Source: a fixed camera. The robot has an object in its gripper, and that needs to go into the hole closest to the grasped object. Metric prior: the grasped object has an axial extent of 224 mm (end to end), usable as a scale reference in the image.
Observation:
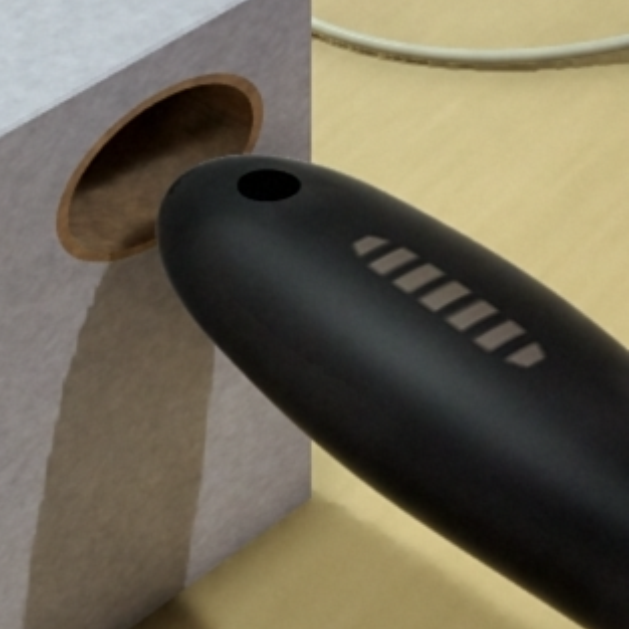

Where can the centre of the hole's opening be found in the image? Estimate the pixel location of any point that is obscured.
(163, 168)
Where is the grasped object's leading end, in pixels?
(188, 181)
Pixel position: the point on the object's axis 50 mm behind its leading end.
(503, 413)
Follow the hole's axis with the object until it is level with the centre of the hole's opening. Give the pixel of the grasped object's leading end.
(166, 168)
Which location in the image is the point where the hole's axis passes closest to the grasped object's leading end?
(185, 180)
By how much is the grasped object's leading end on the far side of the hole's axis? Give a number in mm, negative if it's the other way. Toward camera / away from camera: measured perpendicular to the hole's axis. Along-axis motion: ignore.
0.5
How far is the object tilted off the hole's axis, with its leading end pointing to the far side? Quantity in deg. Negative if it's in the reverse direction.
3
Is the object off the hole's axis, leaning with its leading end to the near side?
No
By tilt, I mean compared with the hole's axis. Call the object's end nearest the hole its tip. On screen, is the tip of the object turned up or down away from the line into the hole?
up
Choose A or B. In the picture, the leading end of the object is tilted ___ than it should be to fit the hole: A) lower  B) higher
B
